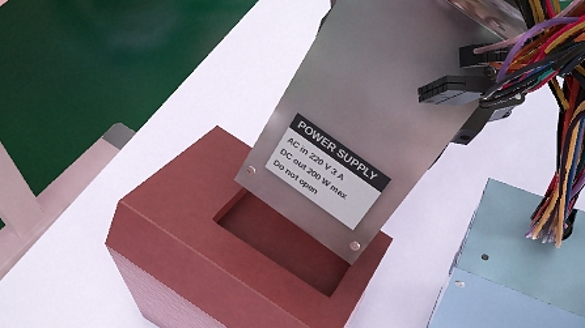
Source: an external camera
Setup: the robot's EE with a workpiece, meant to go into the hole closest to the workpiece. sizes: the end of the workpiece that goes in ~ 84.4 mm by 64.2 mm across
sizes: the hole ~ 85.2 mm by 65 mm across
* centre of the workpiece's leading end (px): [312, 198]
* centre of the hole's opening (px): [292, 230]
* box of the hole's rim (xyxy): [210, 171, 366, 299]
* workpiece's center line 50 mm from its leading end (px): [353, 137]
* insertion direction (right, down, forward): [-0.38, 0.71, 0.60]
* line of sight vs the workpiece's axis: 56 deg
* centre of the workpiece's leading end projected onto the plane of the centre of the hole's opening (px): [295, 227]
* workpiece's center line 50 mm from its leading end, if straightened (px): [346, 136]

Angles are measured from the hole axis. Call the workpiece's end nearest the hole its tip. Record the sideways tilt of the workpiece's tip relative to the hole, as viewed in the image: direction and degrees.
Left, 4°

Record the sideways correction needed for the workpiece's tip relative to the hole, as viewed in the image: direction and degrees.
Right, 4°

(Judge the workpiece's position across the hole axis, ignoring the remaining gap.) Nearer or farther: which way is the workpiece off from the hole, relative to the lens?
Farther

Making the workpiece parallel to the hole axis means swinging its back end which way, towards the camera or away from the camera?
towards

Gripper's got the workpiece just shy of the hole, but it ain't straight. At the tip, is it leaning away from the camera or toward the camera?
Toward

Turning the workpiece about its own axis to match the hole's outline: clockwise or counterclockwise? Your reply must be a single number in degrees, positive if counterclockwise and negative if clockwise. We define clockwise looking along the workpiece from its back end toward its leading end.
0
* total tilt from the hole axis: 5 deg
